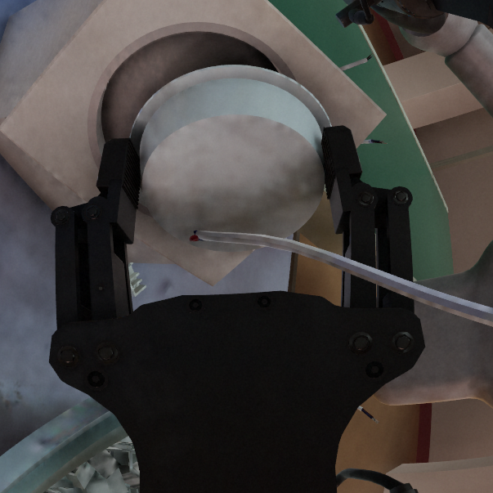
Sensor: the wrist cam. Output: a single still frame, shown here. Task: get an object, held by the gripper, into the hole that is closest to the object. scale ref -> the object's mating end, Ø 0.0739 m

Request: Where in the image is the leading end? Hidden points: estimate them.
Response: (231, 156)
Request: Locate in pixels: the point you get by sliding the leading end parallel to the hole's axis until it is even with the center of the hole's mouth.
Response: (229, 147)
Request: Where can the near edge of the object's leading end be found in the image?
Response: (209, 65)
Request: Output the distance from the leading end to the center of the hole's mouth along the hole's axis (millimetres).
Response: 8.6
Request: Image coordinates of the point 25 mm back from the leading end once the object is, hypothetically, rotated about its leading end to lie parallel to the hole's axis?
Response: (242, 188)
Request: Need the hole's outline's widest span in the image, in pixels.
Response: 202
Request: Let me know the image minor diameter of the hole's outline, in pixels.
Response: 187
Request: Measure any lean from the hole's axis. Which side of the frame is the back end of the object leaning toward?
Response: Left
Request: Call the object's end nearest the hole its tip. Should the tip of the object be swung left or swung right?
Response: It should be swung left.
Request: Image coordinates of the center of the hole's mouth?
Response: (198, 132)
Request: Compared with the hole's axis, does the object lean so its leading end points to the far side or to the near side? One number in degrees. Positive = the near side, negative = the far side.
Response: 11
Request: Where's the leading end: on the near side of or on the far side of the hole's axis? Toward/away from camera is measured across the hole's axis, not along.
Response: far side
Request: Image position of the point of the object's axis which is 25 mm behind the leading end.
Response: (234, 202)
